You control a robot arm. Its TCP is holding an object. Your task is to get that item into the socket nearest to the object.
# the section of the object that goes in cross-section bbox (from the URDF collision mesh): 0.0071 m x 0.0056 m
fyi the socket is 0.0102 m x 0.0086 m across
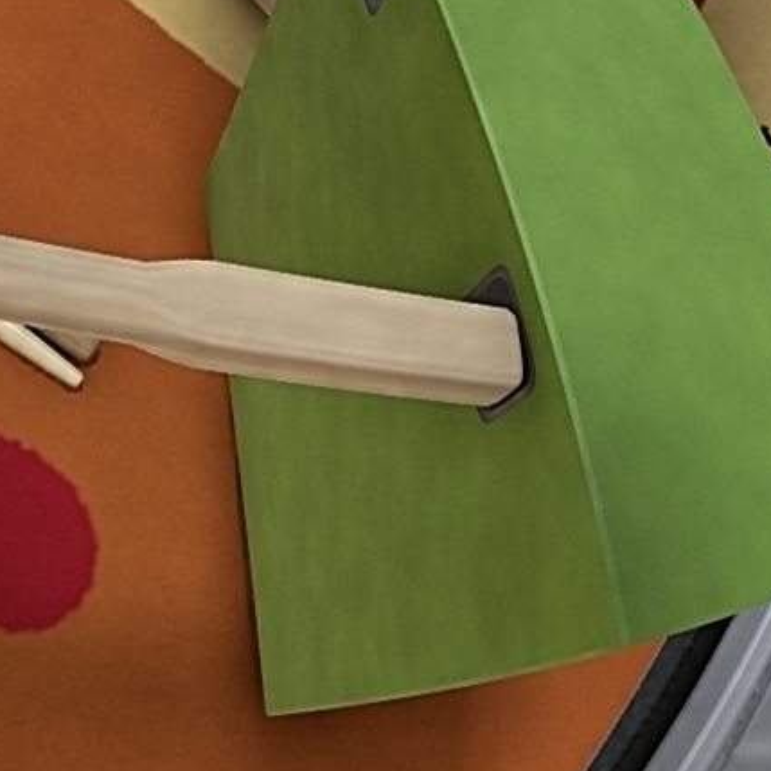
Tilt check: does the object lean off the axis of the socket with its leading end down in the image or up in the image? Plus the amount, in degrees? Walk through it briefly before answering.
Leading end at (508, 359)
30 mm back along its center line: (151, 305)
If it were straight, that would be at (148, 374)
The difference has a component of 68.9 px up in the image
At about 13.72 px/mm, that's 68.9 / 13.72 = 5.0 mm
Its rear end leans asin(5.0 / 30) = 10° that way, so its leading end points down in the image
So: Down, 10°
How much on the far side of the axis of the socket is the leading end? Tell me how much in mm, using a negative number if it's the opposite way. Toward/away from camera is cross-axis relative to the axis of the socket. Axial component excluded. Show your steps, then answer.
Leading end at (508, 359), socket at (494, 345)
Gap along the axis ≈ 0.8 mm
Pushed straight in, it lands at (515, 358)
Its miss has a component of 21.2 px toward the camera
Scale that way ≈ 6.35 px/mm
Offset = 21.2 / 6.35 = 3.3 mm
So: -3.3
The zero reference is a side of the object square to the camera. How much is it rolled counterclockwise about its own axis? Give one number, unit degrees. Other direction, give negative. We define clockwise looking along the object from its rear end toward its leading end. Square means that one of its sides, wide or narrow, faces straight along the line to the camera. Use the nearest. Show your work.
Across its leading end, its midline runs from (503, 321) to (512, 399)
Square to the camera, that would run from (514, 316) to (501, 402)
So it's rolled about 29° counterclockwise
So: 29
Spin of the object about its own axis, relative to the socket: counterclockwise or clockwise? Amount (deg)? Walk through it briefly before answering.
Across its leading end, its midline runs from (503, 321) to (512, 399)
Matched to the socket, that would run from (504, 320) to (512, 399)
So it's rolled about 1° counterclockwise
So: Counterclockwise, 1°
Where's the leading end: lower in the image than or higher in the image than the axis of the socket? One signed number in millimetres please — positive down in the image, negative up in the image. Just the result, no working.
1.3
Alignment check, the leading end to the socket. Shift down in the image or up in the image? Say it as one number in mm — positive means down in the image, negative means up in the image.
-1.3
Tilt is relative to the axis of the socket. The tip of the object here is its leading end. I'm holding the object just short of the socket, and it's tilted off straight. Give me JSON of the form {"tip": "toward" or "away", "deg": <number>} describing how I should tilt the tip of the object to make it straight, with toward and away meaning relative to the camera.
{"tip": "away", "deg": 2}
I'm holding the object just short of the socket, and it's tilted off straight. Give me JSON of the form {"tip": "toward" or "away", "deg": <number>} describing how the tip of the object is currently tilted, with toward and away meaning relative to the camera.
{"tip": "toward", "deg": 2}
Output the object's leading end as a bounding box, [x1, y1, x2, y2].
[487, 305, 531, 412]
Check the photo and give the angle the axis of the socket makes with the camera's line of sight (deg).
58°
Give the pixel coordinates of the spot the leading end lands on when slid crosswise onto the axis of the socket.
(486, 345)
